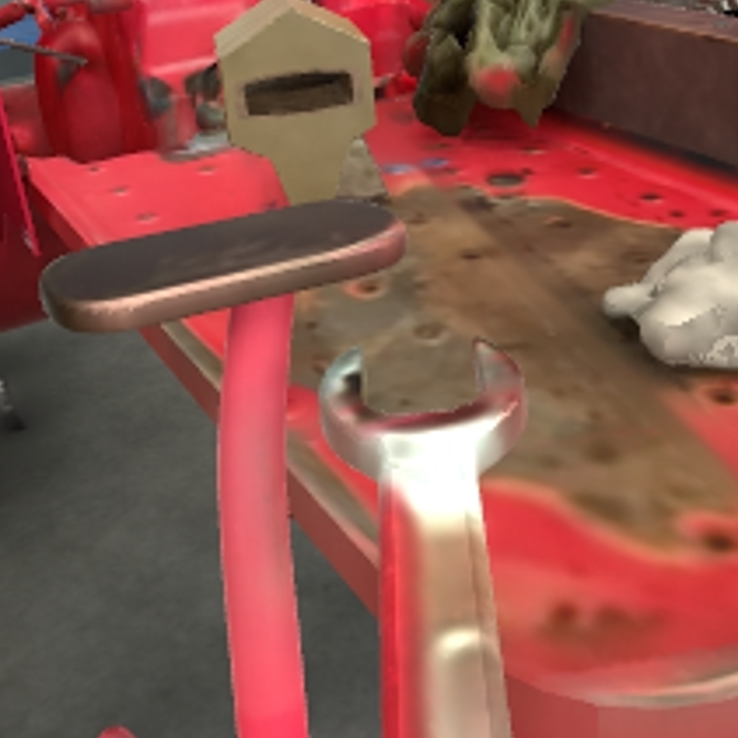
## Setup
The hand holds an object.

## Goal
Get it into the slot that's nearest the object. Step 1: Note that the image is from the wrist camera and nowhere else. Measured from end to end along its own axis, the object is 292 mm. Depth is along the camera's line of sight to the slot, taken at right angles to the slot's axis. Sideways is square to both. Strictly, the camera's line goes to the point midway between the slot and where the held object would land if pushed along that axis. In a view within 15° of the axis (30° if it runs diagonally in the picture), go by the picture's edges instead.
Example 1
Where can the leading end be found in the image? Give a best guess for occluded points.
[418, 355]

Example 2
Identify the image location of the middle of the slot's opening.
[299, 93]

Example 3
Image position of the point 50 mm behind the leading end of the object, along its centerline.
[432, 552]

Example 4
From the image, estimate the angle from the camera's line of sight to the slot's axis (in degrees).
16°

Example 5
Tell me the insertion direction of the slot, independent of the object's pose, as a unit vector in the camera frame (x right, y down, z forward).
[-0.18, -0.26, 0.95]

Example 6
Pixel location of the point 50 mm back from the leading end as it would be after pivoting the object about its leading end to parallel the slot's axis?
[503, 536]

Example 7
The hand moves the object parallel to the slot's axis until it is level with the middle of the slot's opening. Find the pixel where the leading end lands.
[291, 83]

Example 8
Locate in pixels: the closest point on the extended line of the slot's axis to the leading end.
[433, 373]

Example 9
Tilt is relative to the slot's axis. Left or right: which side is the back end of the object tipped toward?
Left

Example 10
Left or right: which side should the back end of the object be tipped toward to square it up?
Right

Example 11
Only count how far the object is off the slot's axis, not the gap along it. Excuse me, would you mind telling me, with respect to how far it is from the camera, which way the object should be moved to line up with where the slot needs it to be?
Farther from the camera

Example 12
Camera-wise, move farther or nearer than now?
Farther
